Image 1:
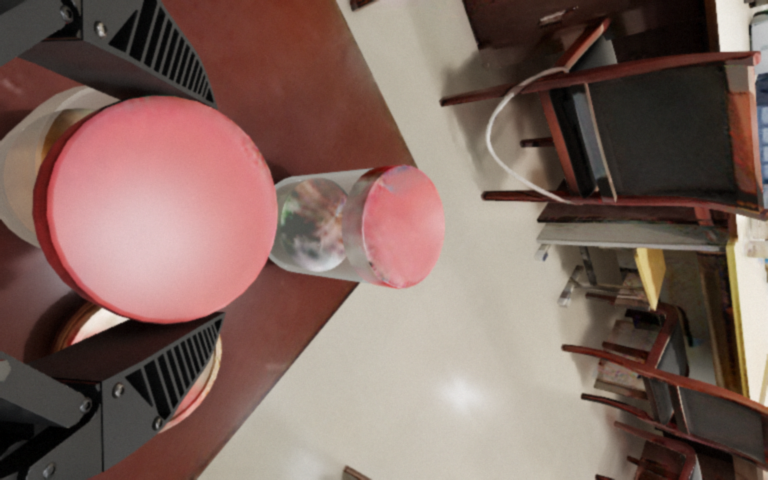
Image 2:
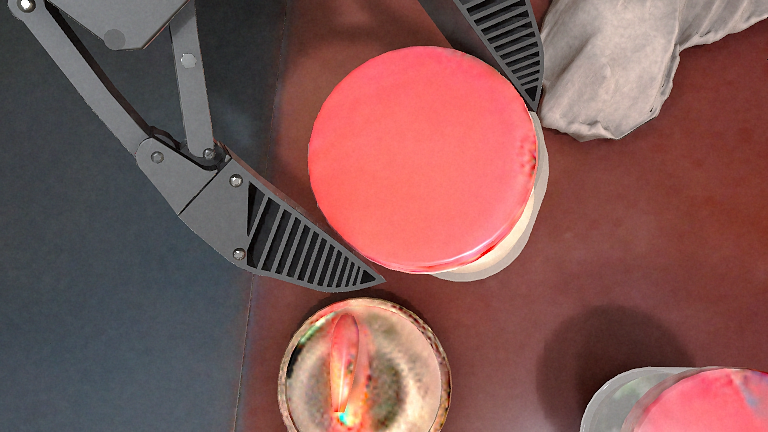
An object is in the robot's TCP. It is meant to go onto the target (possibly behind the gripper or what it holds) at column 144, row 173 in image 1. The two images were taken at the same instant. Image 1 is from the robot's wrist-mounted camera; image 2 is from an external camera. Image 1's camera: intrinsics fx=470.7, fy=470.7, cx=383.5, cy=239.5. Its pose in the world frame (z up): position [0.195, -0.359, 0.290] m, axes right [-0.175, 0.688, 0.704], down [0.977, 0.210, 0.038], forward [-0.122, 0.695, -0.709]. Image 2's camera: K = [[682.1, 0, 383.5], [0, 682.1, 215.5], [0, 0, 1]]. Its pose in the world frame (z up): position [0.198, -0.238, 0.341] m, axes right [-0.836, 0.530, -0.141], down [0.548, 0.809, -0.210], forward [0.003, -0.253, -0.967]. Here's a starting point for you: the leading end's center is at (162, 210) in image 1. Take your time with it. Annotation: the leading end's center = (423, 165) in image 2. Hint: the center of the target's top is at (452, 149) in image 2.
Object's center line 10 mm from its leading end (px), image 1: (174, 211)
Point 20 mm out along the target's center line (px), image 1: (164, 169)
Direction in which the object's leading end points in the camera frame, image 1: [-0.72, -0.05, 0.69]
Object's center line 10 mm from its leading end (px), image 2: (421, 157)
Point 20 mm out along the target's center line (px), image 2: (449, 130)
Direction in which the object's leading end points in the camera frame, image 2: [0.13, 0.19, 0.97]
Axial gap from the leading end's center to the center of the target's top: 16.0 mm
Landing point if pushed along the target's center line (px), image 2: (427, 178)
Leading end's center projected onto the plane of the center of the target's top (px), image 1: (146, 211)
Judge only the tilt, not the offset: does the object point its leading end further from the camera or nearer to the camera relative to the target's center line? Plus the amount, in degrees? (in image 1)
Nearer, 1 degree
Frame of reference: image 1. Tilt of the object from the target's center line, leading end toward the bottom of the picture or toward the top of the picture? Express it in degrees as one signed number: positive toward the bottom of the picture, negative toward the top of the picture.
-1
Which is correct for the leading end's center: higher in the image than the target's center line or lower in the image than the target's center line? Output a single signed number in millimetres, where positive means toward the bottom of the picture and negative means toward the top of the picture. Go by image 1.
13.7
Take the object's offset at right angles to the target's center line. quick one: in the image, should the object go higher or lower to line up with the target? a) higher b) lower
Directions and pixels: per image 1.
a
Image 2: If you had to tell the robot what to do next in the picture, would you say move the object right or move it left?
I'd say move it right.
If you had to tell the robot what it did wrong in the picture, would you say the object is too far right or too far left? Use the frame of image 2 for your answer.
I'd say it's too far left.
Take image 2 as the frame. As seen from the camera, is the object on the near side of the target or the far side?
near
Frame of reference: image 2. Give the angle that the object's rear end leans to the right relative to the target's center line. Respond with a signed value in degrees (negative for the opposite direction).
0
